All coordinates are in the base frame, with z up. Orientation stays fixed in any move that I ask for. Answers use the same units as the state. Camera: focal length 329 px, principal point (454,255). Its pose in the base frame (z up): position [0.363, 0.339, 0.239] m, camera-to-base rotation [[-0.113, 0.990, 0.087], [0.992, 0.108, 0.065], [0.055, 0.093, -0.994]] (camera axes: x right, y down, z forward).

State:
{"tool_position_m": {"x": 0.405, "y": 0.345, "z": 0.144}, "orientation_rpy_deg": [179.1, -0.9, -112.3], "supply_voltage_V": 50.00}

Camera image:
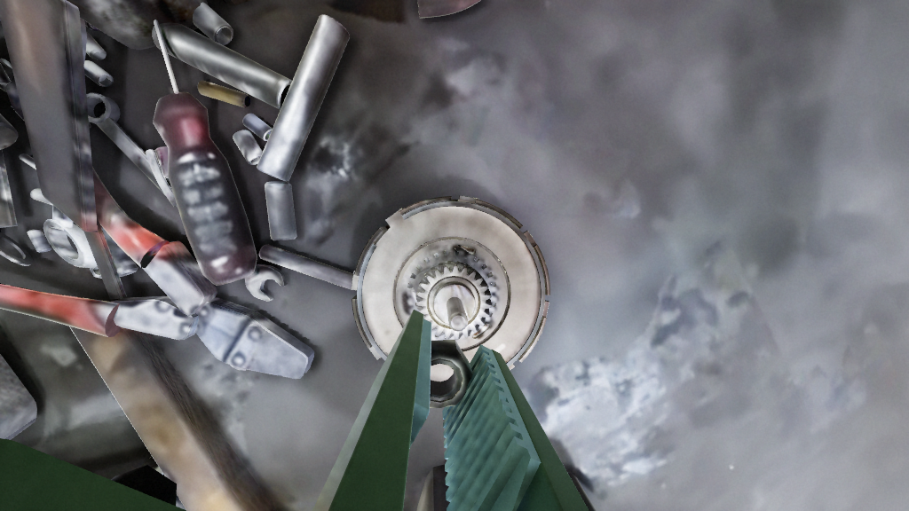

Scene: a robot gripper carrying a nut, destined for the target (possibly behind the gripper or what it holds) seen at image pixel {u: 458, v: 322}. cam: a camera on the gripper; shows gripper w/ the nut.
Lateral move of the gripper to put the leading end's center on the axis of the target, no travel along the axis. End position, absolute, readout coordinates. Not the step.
{"x": 0.407, "y": 0.355, "z": 0.144}
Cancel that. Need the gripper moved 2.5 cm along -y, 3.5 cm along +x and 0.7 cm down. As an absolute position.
{"x": 0.440, "y": 0.320, "z": 0.137}
